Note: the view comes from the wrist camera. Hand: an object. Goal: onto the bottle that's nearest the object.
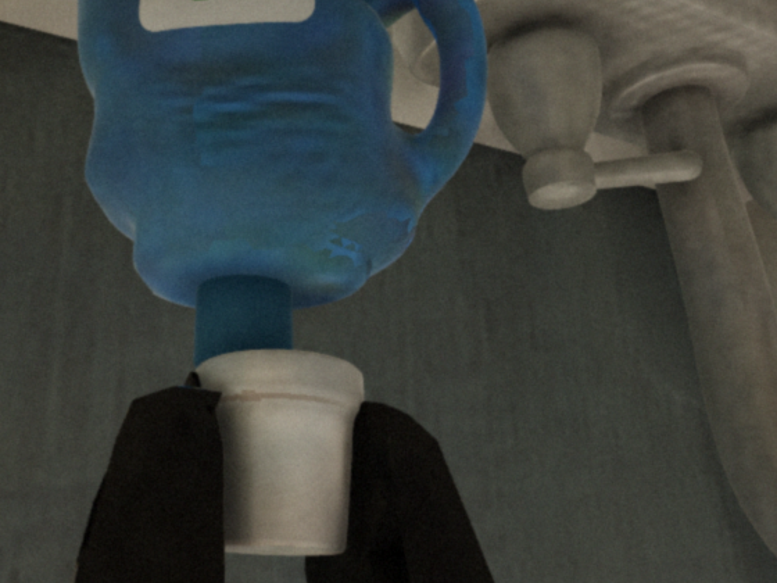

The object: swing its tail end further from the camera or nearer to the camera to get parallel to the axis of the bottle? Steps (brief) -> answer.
If it were straight, the object would be seen about 77° from end-on
It's seen about 73° from end-on
Its tail end leans 77 - 73 = 4° nearer to the camera, so its leading end points further from the camera
Answer: Further

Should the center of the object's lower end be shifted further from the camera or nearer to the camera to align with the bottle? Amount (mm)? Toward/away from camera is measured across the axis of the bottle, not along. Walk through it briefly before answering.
Leading end at [278, 374], bottle at [243, 367]
Gap along the axis ≈ 1.7 mm
Pushed straight on, it lands at [278, 363]
Its miss has a component of 4.4 px nearer to the camera
Scale that way ≈ 1.58 px/mm
Offset = 4.4 / 1.58 = 2.8 mm
Answer: 2.8 mm further

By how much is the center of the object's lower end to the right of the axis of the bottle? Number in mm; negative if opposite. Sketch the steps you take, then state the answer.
Leading end at [278, 374], bottle at [243, 367]
Gap along the axis ≈ 1.7 mm
Pushed straight on, it lands at [278, 363]
Its miss has a component of 34.7 px to the right
Scale that way ≈ 6.6 px/mm
Offset = 34.7 / 6.6 = 5.3 mm
Answer: 5.3

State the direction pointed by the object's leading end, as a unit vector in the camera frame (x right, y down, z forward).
[0.03, -0.89, 0.46]

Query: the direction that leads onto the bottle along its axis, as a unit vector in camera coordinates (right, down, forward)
[0.02, -0.92, 0.40]

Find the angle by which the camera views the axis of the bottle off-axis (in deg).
77

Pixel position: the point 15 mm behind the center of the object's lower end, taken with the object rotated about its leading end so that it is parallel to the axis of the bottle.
[278, 481]

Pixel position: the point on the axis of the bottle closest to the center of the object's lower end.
[243, 378]
